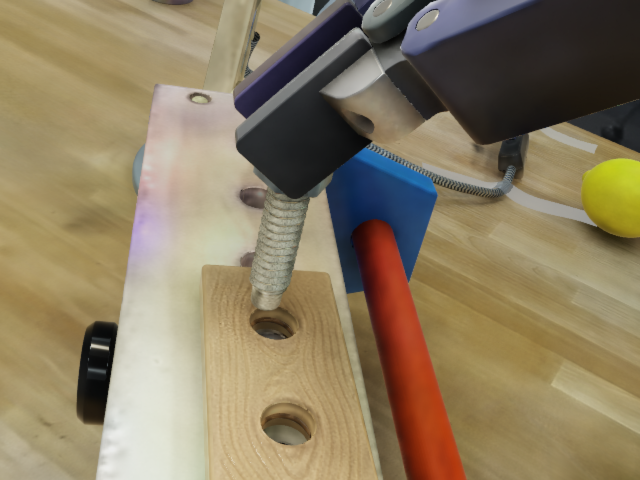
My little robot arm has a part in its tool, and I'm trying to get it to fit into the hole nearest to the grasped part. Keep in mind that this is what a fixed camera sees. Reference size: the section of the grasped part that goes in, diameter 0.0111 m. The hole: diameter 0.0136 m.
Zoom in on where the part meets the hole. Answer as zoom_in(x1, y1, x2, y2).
zoom_in(160, 180, 340, 360)
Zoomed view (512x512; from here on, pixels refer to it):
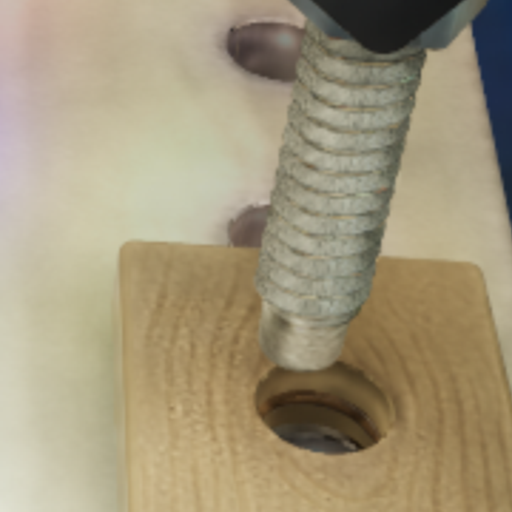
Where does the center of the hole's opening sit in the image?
(324, 405)
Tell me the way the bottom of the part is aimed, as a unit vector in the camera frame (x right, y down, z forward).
[-0.20, 0.81, 0.55]
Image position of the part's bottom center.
(298, 348)
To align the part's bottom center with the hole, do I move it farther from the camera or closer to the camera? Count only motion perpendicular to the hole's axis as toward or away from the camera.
Closer
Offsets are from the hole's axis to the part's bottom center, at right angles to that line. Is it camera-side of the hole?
No.
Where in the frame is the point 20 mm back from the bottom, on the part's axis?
(333, 186)
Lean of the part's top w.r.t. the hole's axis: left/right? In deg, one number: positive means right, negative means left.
+0.6
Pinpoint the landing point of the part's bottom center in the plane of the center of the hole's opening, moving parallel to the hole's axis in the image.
(291, 380)
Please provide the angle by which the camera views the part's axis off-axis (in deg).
51.1
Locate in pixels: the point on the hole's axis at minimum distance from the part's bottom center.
(331, 372)
